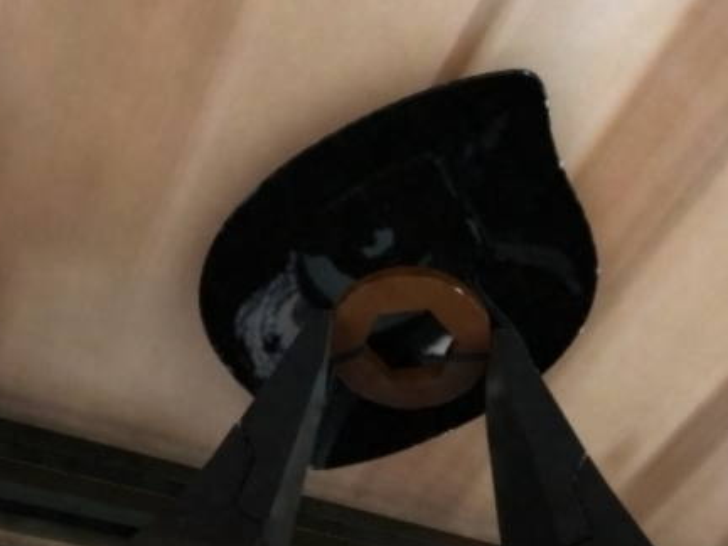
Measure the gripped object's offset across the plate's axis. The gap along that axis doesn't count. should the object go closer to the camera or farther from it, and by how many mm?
closer to the camera, 6.8 mm
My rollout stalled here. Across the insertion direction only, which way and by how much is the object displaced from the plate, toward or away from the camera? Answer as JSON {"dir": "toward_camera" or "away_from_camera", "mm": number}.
{"dir": "away_from_camera", "mm": 6.8}
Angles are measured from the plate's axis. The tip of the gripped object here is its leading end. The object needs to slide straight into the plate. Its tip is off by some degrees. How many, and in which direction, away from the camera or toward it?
2.5 degrees, away from the camera.
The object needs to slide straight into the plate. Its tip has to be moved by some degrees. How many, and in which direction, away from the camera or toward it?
2.5 degrees, toward the camera.
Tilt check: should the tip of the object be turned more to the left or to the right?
left
